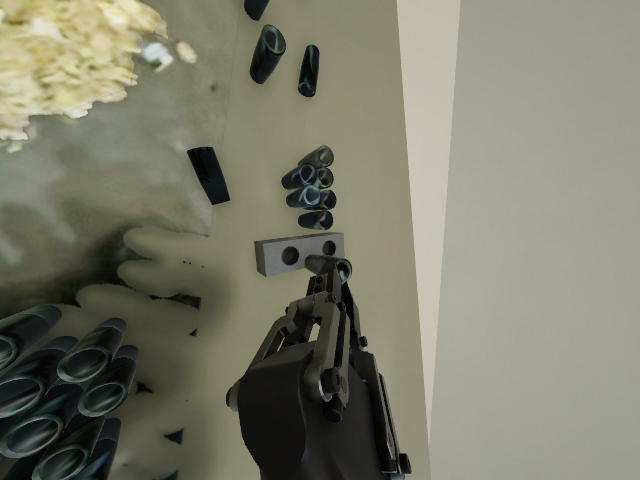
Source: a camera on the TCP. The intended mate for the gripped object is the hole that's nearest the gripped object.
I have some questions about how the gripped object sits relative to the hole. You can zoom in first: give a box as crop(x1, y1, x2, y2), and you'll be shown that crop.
crop(260, 180, 370, 290)
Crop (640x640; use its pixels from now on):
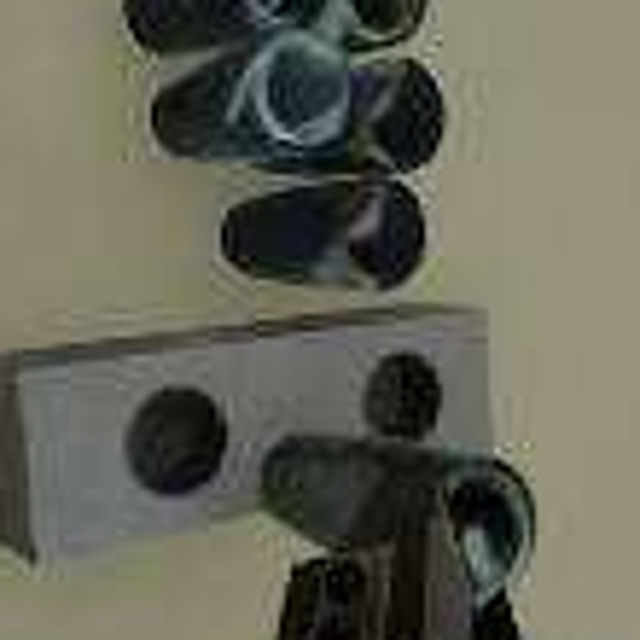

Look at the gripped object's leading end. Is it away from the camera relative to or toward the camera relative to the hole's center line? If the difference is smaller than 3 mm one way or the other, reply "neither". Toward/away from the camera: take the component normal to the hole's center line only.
Away

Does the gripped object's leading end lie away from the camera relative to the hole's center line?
Yes

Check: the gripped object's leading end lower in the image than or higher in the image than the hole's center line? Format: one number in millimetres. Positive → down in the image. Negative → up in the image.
0.2

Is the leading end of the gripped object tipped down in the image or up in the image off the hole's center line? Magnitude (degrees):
0 degrees
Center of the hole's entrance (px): (179, 441)
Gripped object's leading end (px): (301, 479)
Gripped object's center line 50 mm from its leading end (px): (470, 531)
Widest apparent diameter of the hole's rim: 110 px
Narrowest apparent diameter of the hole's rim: 97 px
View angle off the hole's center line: 28 degrees
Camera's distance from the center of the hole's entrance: 23.0 cm
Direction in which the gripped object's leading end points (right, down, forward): [-0.56, -0.06, 0.83]
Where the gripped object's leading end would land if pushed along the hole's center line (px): (234, 459)
